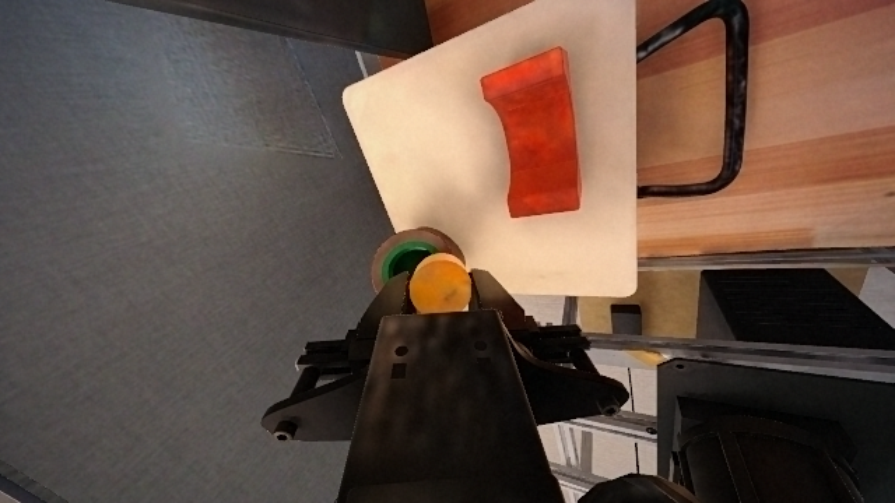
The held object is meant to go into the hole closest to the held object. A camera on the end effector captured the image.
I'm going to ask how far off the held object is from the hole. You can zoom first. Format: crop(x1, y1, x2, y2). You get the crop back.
crop(330, 190, 520, 380)
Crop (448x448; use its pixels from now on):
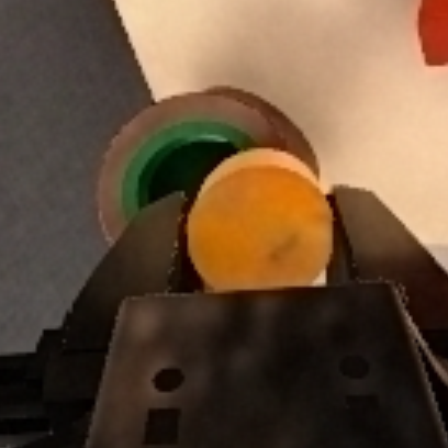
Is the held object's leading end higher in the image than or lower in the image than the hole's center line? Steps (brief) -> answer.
Leading end at (260, 206), hole at (198, 192)
Gap along the axis ≈ 5.3 mm
Pushed straight in, it lands at (260, 206)
Its miss has a component of 14.0 px down in the image
Scale that way ≈ 4.41 px/mm
Offset = 14.0 / 4.41 = 3.2 mm
=> lower
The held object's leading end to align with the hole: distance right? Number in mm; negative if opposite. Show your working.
Leading end at (260, 206), hole at (198, 192)
Gap along the axis ≈ 5.3 mm
Pushed straight in, it lands at (260, 206)
Its miss has a component of 62.5 px right
Scale that way ≈ 4.39 px/mm
Offset = 62.5 / 4.39 = 14.2 mm
=> -14.2
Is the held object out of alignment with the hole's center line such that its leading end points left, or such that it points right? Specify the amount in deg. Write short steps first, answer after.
Leading end at (260, 206)
20 mm back along its center line: (260, 229)
If it were straight, that would be at (258, 208)
The difference has a component of 2.2 px right
At about 5.28 px/mm, that's 2.2 / 5.28 = 0.4 mm
Its tail end leans asin(0.4 / 20) = 1° that way, so its leading end points left
=> 1 degree left
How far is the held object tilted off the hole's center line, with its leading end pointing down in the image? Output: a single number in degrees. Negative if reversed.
-11
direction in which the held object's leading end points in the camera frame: [-0.03, -0.12, 0.99]
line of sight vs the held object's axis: 12 degrees
